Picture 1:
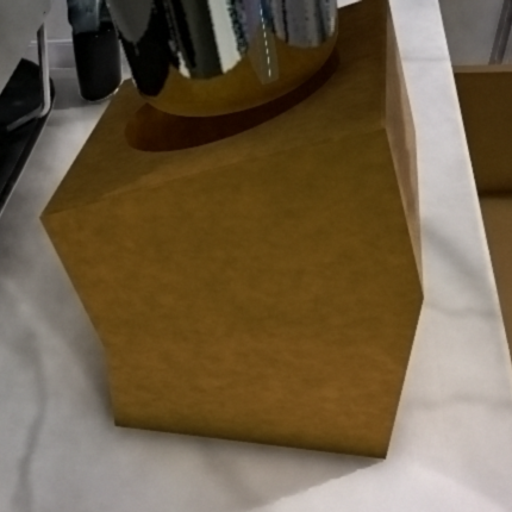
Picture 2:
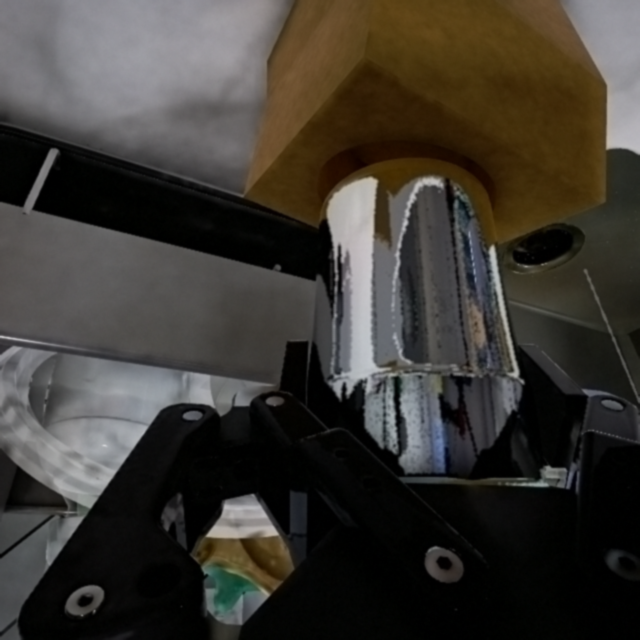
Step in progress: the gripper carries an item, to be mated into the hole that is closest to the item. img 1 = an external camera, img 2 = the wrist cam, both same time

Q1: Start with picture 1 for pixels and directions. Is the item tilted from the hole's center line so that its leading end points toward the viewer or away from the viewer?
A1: Away
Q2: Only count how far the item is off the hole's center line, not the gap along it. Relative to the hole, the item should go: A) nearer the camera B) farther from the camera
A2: A
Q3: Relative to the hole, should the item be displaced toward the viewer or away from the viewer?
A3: Toward the viewer
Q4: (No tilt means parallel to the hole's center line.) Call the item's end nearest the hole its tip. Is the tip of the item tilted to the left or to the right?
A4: The tip is tilted to the left.
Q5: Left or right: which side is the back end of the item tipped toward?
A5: Right
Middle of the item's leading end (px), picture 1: (235, 69)
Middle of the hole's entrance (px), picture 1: (226, 93)
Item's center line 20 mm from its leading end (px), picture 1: (221, 2)
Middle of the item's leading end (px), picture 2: (401, 203)
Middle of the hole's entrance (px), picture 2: (403, 198)
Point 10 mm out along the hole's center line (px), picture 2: (400, 222)
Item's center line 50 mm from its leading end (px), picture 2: (410, 338)
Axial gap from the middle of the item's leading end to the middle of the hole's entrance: 5 mm
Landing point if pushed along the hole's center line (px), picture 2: (403, 190)
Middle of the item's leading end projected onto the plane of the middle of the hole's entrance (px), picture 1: (240, 86)
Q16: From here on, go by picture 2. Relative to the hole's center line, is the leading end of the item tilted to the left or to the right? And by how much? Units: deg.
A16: Left, 10°
